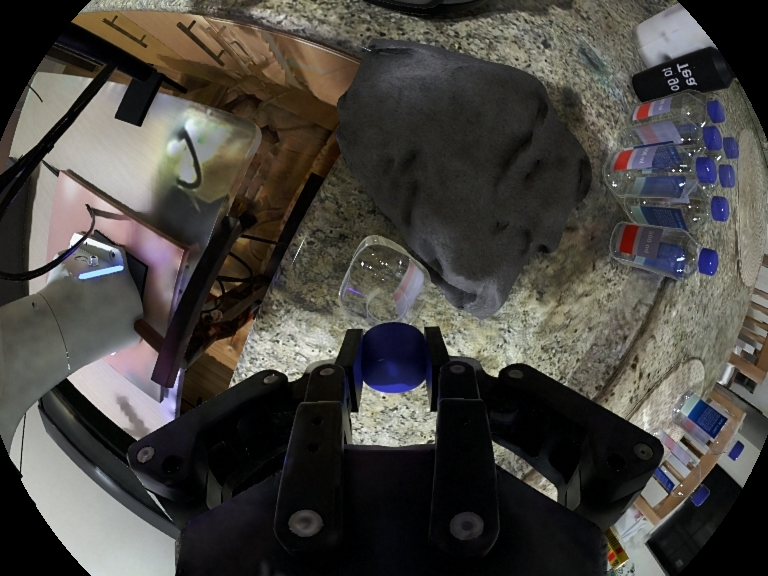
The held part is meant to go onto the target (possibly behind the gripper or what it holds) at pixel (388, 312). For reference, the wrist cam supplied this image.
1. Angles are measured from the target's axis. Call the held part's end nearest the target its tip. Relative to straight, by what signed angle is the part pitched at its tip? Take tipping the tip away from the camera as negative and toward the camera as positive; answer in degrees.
+22°
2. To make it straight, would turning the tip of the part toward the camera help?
No
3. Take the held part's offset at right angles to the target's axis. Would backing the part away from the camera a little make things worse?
Yes
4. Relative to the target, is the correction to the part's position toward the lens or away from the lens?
Toward the lens
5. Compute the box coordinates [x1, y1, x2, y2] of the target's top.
[366, 291, 410, 332]
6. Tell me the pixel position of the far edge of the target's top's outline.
[392, 332]
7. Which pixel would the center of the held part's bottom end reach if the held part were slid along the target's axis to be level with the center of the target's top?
[389, 322]
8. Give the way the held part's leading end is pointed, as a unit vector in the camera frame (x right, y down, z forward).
[0.00, -0.60, 0.80]
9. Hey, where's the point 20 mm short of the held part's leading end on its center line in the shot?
[394, 378]
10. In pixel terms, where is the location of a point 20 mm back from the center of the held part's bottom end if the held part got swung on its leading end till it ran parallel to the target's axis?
[396, 365]
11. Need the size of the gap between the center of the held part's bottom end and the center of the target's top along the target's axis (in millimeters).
29.9 mm
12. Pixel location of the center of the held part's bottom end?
[393, 344]
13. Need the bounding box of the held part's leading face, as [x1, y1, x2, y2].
[361, 321, 425, 364]
